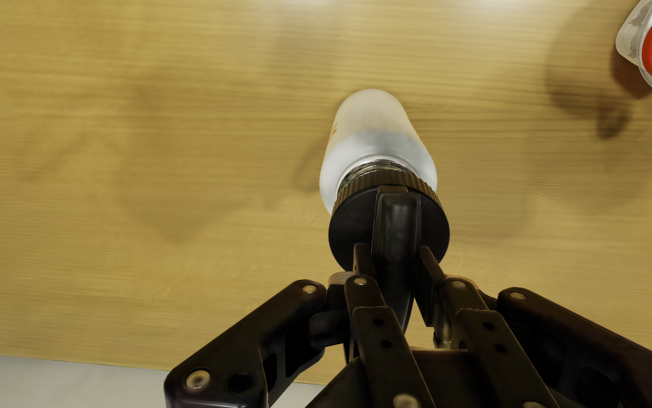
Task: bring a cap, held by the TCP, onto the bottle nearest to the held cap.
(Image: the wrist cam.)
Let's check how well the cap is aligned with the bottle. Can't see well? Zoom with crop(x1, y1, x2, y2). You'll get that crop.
crop(260, 80, 490, 310)
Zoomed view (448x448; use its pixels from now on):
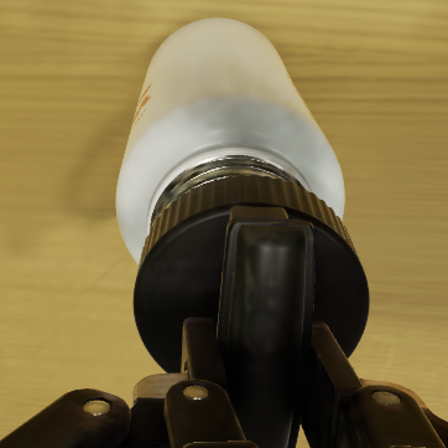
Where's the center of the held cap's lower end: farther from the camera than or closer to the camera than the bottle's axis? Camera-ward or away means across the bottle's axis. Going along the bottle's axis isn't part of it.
closer
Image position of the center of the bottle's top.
(234, 252)
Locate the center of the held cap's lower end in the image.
(245, 273)
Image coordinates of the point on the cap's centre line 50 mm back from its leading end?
(254, 370)
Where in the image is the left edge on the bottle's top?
(151, 262)
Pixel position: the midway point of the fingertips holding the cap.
(249, 353)
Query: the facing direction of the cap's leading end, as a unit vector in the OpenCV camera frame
[0.11, -0.45, 0.89]
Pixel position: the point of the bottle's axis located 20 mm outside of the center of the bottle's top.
(238, 281)
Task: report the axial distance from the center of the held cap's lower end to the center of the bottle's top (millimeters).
20 mm
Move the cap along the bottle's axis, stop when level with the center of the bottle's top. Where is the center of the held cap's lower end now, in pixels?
(241, 244)
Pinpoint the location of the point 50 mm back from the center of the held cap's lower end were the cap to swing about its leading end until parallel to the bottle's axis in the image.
(258, 370)
